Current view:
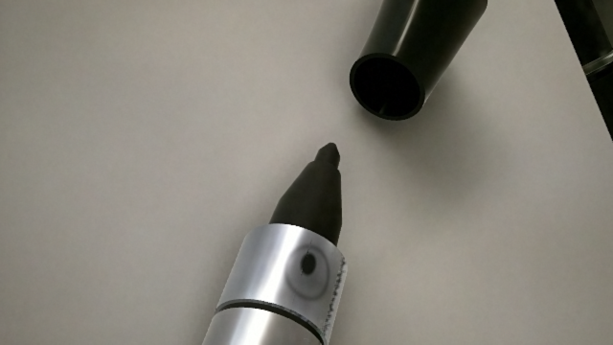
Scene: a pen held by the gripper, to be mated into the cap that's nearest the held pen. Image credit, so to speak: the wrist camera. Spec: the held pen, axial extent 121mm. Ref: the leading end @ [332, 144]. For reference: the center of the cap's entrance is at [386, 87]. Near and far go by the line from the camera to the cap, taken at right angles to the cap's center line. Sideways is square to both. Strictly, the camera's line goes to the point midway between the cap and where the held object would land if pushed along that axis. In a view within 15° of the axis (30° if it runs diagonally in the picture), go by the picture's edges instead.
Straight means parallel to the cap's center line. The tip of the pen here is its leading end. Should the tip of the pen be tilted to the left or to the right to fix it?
The tip should be tilted to the right.

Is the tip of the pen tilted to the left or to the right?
The tip is tilted to the left.

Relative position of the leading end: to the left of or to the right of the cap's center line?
left

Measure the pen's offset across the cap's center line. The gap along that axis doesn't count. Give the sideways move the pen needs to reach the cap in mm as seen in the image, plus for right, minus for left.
+2.6 mm

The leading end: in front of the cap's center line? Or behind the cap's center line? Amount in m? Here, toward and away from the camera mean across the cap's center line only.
in front, 0.0032 m
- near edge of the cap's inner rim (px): [402, 64]
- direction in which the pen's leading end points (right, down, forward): [0.25, -0.71, 0.65]
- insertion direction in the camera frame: [0.43, -0.65, 0.63]
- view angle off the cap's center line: 41 degrees
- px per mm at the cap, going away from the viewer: 4.0
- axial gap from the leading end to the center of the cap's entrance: 0.0229 m
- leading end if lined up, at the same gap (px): [338, 163]
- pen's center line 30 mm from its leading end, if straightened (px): [243, 279]
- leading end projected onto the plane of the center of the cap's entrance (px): [381, 69]
